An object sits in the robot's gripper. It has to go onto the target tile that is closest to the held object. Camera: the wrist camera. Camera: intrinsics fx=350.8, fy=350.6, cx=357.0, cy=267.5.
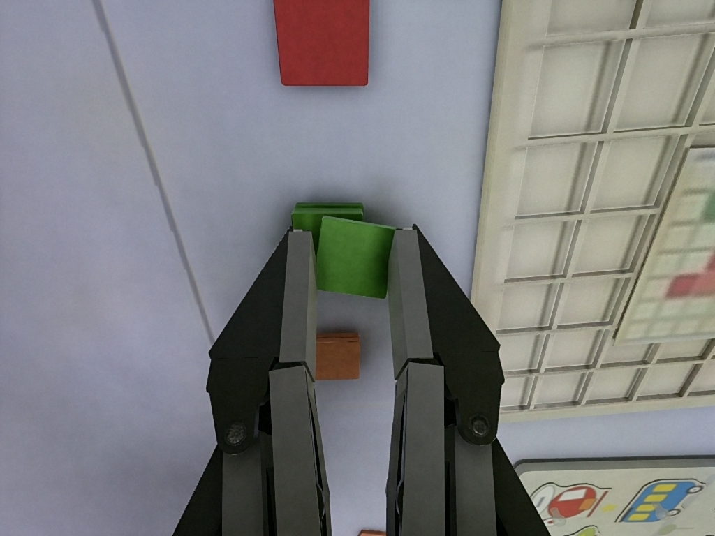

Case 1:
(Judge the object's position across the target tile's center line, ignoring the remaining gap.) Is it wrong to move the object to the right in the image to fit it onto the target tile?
Yes
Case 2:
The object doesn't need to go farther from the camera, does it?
Yes, it does.
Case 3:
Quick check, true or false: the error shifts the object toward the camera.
True
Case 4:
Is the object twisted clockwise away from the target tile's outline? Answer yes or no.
Yes
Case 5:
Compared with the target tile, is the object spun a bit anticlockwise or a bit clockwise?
clockwise
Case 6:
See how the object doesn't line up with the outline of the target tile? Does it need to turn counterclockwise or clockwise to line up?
counterclockwise
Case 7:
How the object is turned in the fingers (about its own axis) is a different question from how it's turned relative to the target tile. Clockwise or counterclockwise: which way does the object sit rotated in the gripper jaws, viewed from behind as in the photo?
Clockwise
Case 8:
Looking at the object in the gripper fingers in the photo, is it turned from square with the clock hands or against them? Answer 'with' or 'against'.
with
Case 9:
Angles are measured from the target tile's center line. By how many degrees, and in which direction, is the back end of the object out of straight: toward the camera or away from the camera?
6°, toward the camera
